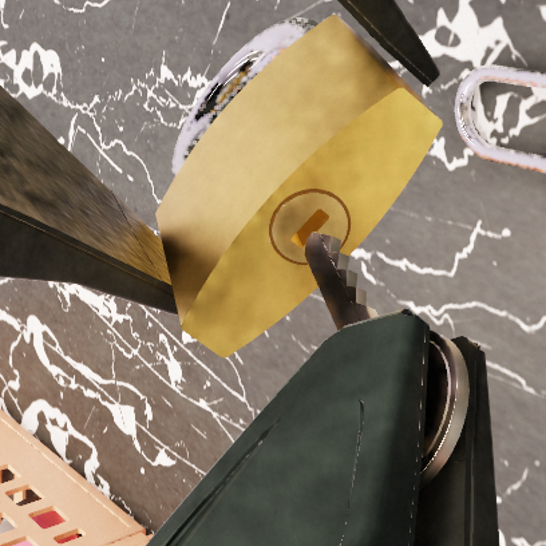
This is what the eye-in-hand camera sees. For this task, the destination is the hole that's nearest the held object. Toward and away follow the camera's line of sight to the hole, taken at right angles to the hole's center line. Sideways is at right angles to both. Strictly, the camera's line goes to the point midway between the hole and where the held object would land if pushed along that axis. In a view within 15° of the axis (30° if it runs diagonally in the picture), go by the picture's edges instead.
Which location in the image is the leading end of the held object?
(313, 238)
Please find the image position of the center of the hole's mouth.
(310, 228)
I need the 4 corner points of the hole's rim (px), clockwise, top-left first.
(318, 207), (330, 216), (301, 248), (289, 239)
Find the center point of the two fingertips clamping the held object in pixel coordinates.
(350, 359)
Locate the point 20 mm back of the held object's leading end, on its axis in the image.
(360, 337)
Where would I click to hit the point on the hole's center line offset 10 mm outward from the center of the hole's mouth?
(327, 259)
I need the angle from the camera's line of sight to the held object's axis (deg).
40
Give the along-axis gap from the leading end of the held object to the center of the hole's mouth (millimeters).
11
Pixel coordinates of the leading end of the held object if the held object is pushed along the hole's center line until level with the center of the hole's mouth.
(296, 204)
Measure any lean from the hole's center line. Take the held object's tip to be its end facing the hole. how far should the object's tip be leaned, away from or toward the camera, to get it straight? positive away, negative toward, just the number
+11°
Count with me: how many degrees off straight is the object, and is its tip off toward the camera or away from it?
11 degrees, toward the camera.
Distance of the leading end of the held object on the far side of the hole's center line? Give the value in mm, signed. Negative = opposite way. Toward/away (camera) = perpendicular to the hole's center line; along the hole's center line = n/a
-4
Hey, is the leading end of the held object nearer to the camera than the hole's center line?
yes
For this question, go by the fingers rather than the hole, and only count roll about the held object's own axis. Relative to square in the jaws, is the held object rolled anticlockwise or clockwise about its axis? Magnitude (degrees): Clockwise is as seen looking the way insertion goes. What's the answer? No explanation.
13° anticlockwise
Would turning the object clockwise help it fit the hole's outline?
Yes.
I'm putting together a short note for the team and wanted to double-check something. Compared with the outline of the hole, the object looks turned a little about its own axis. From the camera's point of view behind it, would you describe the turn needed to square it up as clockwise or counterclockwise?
Clockwise
